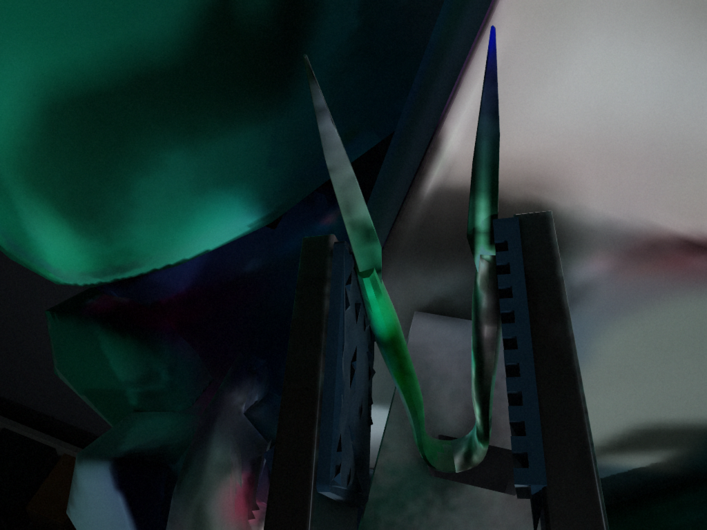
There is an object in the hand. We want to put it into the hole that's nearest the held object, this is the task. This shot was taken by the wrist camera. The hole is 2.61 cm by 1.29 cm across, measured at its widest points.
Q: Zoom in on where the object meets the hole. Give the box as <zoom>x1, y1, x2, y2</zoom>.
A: <zoom>310, 240, 590, 520</zoom>
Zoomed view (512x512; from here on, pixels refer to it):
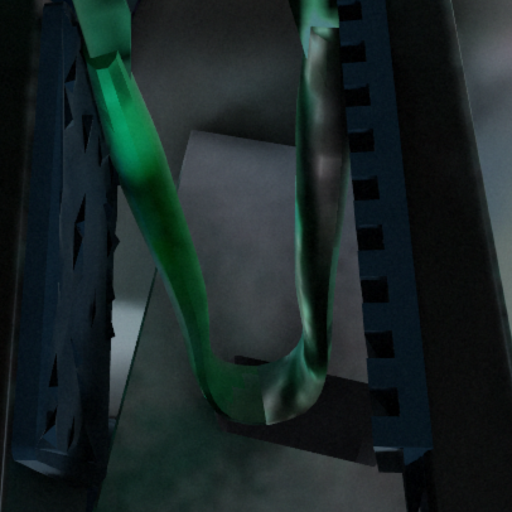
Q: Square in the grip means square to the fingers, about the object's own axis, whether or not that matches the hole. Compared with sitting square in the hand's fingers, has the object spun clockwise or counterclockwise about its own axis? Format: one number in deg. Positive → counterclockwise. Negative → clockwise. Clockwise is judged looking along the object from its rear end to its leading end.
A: 9
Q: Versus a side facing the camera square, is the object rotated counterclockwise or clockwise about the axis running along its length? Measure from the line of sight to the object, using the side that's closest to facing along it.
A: counterclockwise
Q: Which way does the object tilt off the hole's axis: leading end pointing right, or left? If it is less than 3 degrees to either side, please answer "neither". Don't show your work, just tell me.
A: right
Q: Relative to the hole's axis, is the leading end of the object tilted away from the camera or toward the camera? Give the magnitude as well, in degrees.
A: away, 3 degrees
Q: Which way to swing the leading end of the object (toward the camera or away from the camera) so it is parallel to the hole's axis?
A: toward
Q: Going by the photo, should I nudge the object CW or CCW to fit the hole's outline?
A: Nudge it 17° CW.
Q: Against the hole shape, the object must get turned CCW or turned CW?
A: CW
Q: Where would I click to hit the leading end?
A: [264, 399]
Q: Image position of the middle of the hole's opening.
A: [301, 407]
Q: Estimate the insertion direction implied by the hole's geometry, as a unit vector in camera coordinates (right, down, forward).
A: [0.05, 0.73, 0.68]
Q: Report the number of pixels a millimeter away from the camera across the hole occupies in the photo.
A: 6.2
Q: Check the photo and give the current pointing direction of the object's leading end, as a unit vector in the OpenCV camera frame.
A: [0.19, 0.72, 0.67]
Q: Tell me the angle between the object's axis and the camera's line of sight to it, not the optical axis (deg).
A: 27 degrees
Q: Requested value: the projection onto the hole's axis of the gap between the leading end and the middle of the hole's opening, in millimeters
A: 1.9 mm
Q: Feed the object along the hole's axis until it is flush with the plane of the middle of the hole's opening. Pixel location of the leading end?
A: [263, 405]
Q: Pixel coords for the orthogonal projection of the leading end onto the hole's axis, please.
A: [302, 401]
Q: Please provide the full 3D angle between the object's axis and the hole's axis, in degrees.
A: 8 degrees
